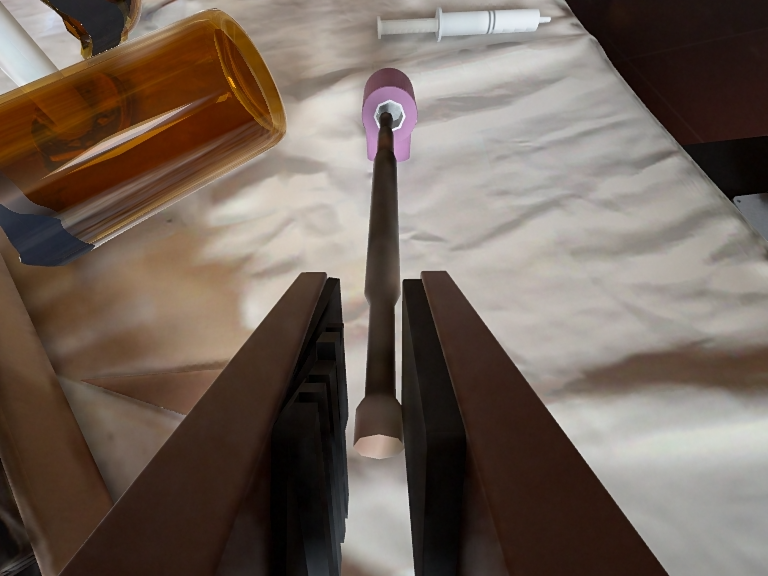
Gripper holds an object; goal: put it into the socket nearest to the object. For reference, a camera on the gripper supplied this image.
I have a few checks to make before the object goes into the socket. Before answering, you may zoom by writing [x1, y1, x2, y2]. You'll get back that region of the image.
[320, 70, 420, 170]
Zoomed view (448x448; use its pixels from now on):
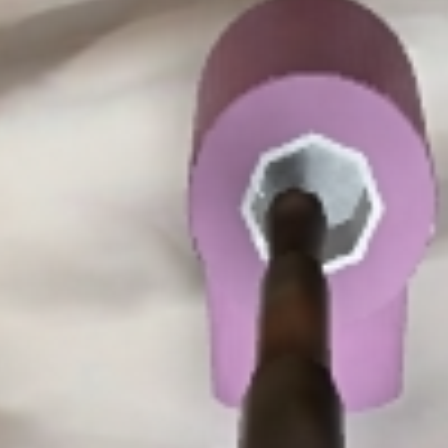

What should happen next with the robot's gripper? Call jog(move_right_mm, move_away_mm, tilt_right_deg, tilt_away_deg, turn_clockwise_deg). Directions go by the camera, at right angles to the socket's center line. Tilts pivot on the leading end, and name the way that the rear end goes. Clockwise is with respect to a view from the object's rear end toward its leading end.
jog(1.8, 0.1, 1, 1, 0)

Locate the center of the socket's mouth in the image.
(312,208)

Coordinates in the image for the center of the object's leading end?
(295,216)

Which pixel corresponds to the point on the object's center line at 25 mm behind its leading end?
(294,305)

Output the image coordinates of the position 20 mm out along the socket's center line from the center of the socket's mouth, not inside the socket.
(315,281)

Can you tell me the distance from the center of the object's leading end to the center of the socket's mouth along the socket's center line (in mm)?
2.6

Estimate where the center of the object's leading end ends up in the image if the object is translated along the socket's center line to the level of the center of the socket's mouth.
(295,207)

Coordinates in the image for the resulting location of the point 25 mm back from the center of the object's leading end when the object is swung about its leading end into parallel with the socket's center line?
(298,311)

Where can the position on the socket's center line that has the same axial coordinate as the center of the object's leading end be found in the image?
(312,216)
